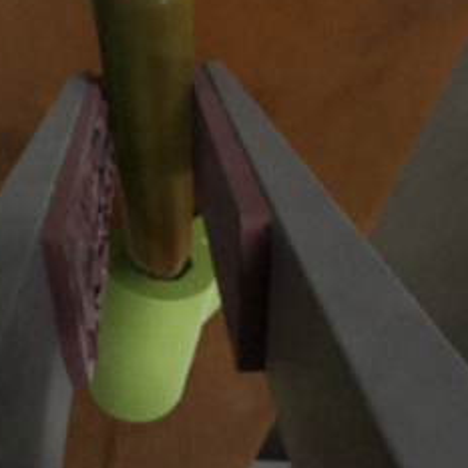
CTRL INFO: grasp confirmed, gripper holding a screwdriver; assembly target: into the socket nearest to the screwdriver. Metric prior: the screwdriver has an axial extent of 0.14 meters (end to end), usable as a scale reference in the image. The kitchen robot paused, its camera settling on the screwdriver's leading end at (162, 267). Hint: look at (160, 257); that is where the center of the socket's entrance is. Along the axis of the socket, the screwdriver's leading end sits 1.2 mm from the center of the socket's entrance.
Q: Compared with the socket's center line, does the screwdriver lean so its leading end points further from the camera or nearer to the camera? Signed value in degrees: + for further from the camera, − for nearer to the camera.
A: 10

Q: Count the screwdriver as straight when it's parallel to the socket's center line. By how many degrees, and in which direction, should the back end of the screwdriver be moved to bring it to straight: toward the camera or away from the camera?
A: 10°, away from the camera

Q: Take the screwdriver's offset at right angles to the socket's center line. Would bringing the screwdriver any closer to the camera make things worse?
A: Yes

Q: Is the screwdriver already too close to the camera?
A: Yes

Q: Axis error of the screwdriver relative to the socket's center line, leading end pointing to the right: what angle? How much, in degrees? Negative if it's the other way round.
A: 10

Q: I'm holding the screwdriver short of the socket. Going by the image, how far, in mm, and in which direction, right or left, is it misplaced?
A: 1.0 mm, right

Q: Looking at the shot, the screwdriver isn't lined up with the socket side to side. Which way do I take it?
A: Left

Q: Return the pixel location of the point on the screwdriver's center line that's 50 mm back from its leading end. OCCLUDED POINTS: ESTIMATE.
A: (148, 88)

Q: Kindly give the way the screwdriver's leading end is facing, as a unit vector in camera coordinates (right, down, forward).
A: [0.05, 0.72, 0.69]

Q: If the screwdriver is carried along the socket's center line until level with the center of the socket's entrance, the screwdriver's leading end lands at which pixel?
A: (161, 270)

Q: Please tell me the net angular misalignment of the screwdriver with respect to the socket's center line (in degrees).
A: 14°
